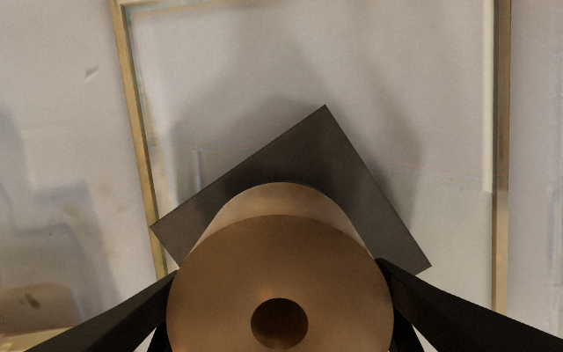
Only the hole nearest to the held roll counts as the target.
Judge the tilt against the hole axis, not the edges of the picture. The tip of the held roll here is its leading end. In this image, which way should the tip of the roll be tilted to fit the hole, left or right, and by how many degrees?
Right, 4 degrees

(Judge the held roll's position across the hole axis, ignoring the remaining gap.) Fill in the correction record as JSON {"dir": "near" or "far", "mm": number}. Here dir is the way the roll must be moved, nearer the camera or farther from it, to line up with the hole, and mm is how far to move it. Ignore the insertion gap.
{"dir": "far", "mm": 3.8}

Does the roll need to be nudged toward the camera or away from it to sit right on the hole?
Away from it
